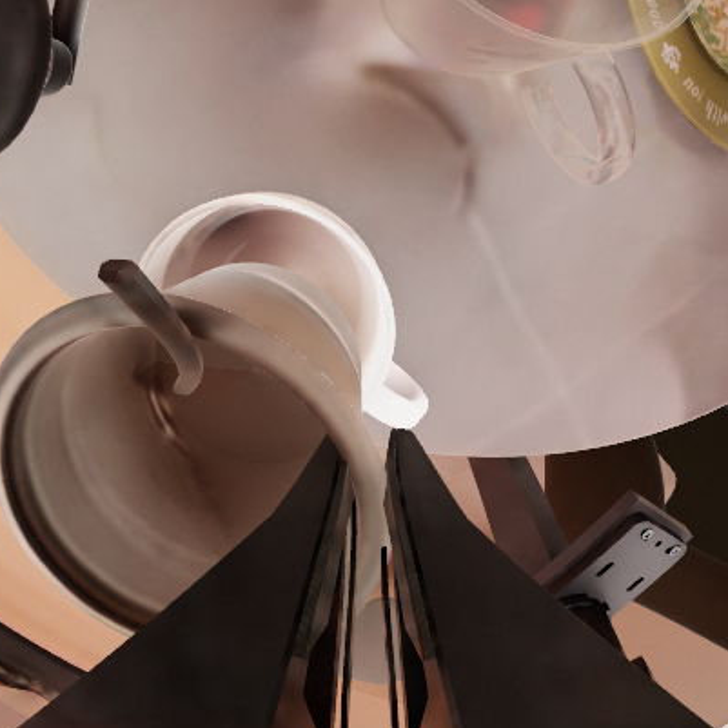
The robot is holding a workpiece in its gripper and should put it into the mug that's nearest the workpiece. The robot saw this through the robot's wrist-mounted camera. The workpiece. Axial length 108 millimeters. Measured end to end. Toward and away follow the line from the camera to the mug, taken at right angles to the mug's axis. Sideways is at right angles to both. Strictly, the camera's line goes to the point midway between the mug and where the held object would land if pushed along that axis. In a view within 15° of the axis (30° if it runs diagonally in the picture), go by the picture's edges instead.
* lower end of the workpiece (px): (253, 369)
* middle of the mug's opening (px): (255, 335)
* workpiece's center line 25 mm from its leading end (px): (235, 398)
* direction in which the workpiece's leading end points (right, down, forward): [-0.02, -0.18, 0.98]
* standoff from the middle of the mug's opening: 22 mm
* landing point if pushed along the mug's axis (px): (264, 343)
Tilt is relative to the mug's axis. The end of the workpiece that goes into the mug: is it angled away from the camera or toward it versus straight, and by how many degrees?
Away from the camera, 6°
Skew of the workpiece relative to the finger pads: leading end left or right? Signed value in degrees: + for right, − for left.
0
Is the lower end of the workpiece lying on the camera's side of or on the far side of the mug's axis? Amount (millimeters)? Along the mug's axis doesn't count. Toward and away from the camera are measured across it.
2 mm to the far side
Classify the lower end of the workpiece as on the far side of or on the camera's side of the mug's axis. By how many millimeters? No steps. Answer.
2 mm to the far side
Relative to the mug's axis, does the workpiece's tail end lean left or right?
left
